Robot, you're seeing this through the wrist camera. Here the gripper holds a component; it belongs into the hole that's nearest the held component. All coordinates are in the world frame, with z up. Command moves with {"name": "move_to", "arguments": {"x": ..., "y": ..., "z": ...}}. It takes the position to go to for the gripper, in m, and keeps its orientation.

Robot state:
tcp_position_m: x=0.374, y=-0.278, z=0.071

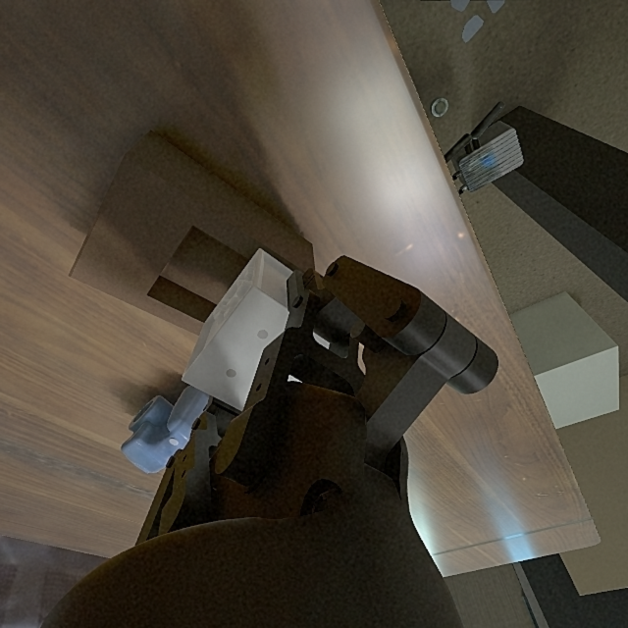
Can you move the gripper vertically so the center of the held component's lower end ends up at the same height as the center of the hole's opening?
{"name": "move_to", "arguments": {"x": 0.374, "y": -0.278, "z": 0.059}}
